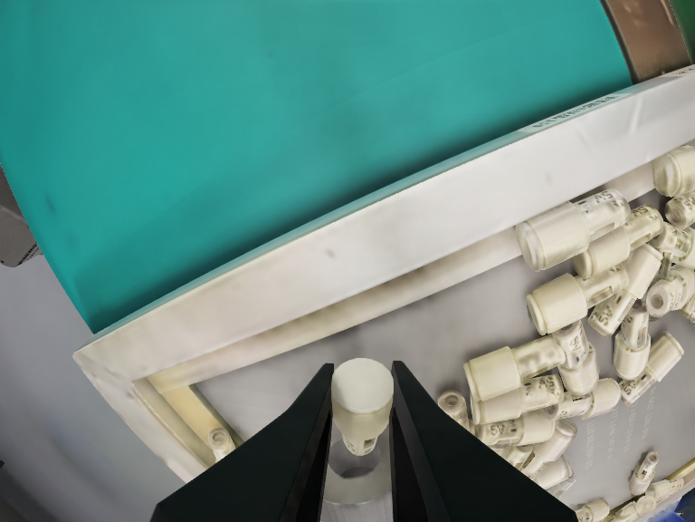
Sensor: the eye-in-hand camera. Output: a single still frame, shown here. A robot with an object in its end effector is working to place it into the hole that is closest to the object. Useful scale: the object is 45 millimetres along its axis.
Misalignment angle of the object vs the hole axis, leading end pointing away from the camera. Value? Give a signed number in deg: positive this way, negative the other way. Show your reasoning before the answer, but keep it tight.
Leading end at (358, 439)
30 mm back along its center line: (361, 405)
If it were straight, that would be at (348, 384)
The difference has a component of 19.5 px nearer to the camera
At about 1.97 px/mm, that's 19.5 / 1.97 = 9.9 mm
Its back end leans asin(9.9 / 30) = 19° that way, so its leading end points further from the camera
So: 19

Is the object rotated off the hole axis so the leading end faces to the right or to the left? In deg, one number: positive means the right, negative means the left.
-5

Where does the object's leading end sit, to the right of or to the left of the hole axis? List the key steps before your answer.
Leading end at (358, 439), hole at (352, 456)
Gap along the axis ≈ 8.2 mm
Pushed straight in, it lands at (360, 452)
Its miss has a component of 9.1 px to the right
Scale that way ≈ 2.47 px/mm
Offset = 9.1 / 2.47 = 3.7 mm
So: right

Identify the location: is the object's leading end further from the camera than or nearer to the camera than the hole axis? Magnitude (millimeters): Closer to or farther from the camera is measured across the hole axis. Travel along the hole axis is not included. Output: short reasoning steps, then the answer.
Leading end at (358, 439), hole at (352, 456)
Gap along the axis ≈ 8.2 mm
Pushed straight in, it lands at (360, 452)
Its miss has a component of 2.7 px further from the camera
Scale that way ≈ 1.84 px/mm
Offset = 2.7 / 1.84 = 1.5 mm
So: 1.5 mm further
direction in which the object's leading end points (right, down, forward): [0.00, 0.77, 0.63]
